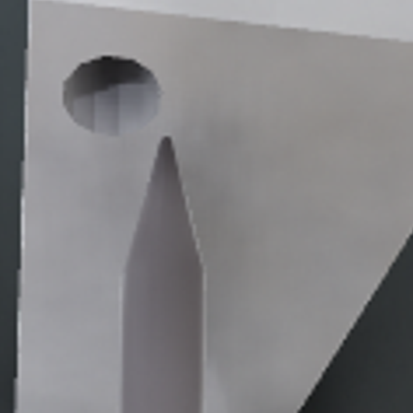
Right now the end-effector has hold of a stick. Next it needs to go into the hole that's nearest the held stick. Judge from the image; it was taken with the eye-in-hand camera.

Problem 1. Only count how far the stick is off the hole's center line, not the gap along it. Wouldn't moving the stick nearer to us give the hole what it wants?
Yes
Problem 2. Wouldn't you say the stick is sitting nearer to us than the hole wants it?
No
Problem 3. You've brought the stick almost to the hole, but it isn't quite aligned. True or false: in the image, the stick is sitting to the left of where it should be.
False
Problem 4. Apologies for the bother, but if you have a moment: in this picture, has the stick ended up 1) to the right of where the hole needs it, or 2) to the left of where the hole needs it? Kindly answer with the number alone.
1
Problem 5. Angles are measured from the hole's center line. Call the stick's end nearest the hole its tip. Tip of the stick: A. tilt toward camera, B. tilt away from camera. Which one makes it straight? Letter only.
B
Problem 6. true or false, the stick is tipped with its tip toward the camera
true
